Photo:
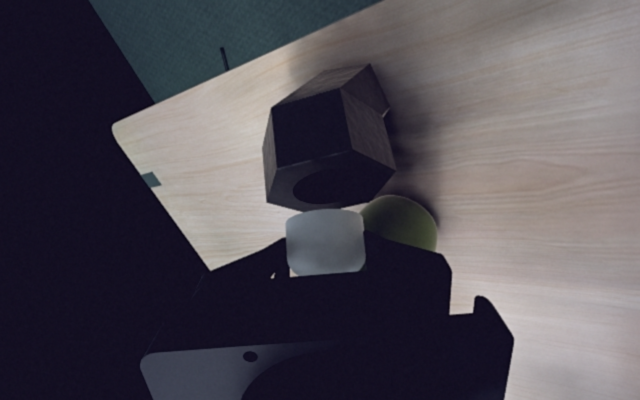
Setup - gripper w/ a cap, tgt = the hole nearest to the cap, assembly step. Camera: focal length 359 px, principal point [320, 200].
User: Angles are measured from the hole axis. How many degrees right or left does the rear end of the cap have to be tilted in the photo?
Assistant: 5° right.
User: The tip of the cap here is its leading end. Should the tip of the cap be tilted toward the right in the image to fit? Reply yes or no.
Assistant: no
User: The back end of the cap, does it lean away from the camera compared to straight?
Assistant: Yes
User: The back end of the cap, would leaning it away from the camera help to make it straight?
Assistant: No
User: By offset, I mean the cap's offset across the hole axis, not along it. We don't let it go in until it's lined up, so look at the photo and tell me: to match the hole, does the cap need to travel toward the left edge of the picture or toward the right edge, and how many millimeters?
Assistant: Toward the right edge, 6.3 mm
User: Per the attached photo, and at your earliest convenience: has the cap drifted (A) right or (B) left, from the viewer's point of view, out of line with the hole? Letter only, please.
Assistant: B
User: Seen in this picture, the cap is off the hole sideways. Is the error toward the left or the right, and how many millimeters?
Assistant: Toward the left, 6.3 mm
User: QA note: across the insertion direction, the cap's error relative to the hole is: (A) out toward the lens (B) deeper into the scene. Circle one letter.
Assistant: A
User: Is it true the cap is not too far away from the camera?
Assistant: Yes
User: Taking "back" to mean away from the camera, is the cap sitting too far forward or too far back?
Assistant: too far forward
